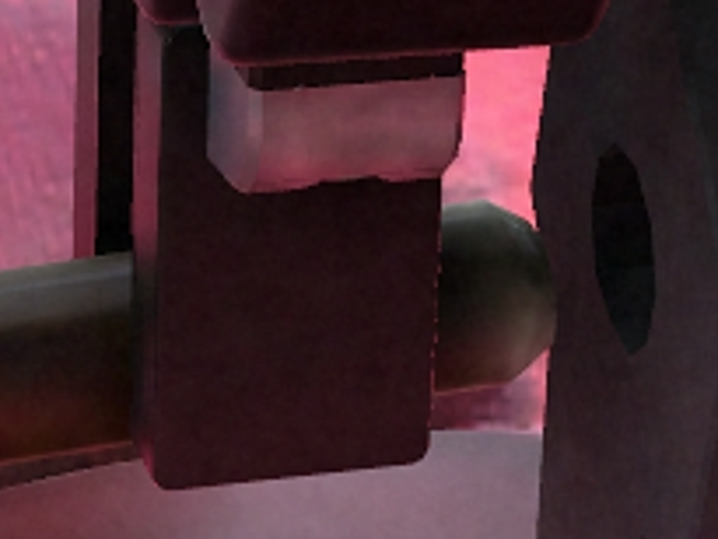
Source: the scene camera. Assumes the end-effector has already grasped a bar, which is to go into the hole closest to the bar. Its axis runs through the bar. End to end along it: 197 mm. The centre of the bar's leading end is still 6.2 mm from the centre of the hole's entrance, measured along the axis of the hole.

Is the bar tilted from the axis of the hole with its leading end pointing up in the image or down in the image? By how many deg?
up, 3.0°
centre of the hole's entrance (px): (622, 249)
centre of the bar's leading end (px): (554, 283)
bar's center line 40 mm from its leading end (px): (64, 358)
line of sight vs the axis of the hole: 73.4°
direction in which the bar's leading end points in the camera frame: [0.94, -0.15, 0.29]
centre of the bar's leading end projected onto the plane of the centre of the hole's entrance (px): (628, 276)
